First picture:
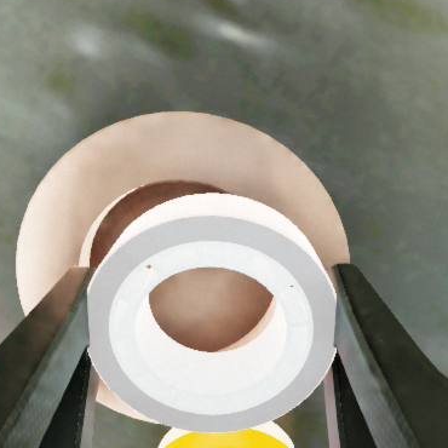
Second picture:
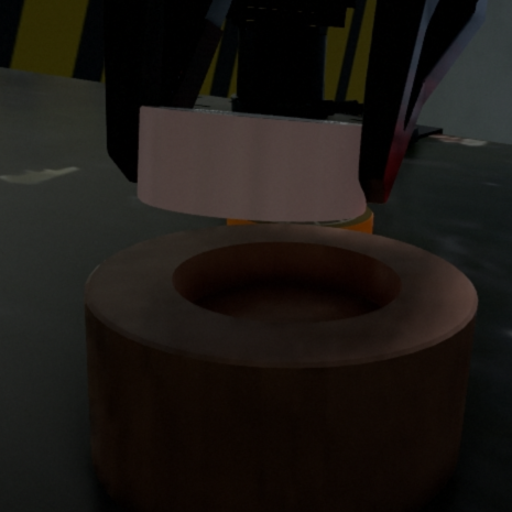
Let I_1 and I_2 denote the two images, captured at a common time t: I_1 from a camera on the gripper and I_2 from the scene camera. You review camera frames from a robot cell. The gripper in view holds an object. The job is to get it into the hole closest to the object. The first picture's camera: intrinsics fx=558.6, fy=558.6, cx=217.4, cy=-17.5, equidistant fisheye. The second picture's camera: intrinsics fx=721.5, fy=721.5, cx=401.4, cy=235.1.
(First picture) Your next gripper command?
Tilt the object's back end 7 degrees up in the image, pivoting on its leading end. Shift the object 7.7 mm left and 0.7 mm up in the image. Then push it straight in.
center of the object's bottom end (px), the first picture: [212, 297]
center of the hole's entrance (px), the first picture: [179, 278]
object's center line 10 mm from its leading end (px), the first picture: [211, 317]
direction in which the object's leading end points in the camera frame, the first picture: [0.01, 0.18, 0.98]
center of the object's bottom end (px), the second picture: [255, 203]
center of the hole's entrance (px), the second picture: [289, 276]
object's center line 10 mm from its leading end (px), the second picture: [257, 152]
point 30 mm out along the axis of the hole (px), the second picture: [295, 129]
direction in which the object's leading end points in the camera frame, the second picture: [-0.09, 0.98, 0.16]
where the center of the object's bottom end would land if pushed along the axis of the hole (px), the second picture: [253, 271]
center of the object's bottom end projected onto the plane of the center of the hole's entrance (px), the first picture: [214, 282]
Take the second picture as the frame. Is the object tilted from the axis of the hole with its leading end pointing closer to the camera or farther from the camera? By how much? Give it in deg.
7 degrees closer
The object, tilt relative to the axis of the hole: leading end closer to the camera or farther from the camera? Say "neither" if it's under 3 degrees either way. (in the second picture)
closer
